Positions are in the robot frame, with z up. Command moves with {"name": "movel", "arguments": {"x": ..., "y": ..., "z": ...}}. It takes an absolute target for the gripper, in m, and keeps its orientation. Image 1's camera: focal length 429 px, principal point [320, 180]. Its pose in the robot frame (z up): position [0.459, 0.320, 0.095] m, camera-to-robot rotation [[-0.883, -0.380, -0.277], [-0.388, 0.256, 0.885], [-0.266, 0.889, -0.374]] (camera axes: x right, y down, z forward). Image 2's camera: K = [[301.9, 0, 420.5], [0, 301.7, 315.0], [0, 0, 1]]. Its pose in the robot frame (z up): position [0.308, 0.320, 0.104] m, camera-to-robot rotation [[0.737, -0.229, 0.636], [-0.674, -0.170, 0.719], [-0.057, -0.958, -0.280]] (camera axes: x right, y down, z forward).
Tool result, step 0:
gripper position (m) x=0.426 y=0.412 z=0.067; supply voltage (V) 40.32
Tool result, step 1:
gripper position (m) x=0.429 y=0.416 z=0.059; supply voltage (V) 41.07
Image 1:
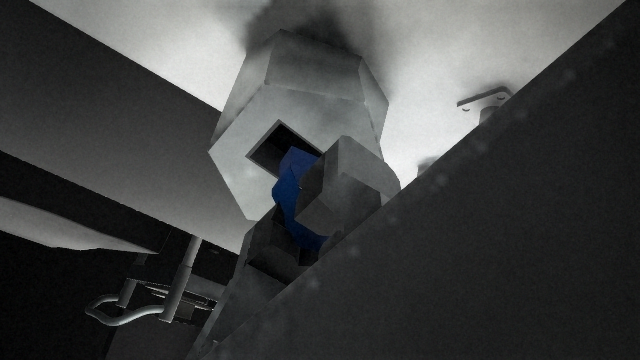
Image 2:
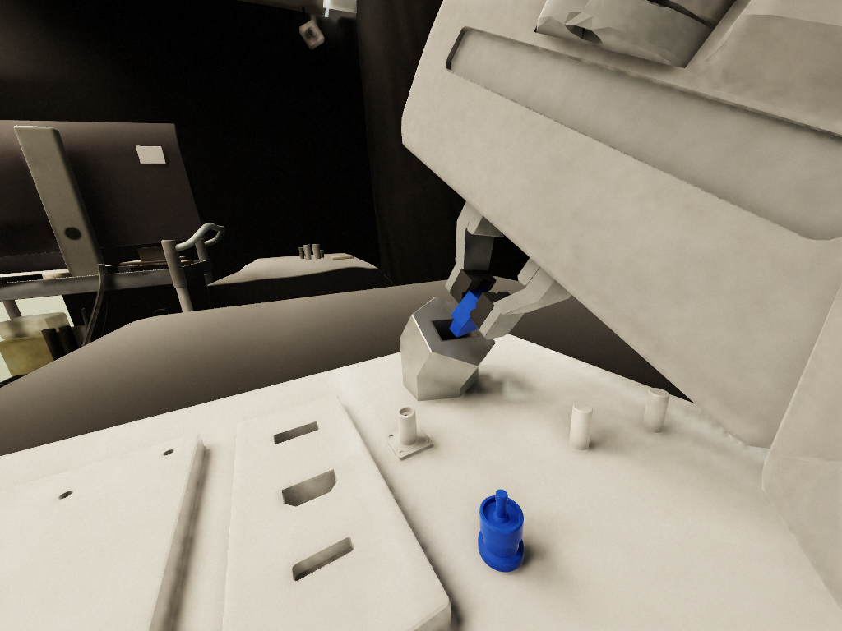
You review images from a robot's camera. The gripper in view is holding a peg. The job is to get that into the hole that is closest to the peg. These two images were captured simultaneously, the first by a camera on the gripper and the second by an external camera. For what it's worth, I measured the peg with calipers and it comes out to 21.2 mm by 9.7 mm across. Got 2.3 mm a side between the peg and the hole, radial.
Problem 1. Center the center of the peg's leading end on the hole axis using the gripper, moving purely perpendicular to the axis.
{"name": "movel", "arguments": {"x": 0.431, "y": 0.421, "z": 0.062}}
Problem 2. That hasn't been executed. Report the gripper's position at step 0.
x=0.426 y=0.412 z=0.067
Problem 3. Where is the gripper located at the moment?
x=0.429 y=0.416 z=0.059
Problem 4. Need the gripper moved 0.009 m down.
{"name": "movel", "arguments": {"x": 0.429, "y": 0.416, "z": 0.050}}
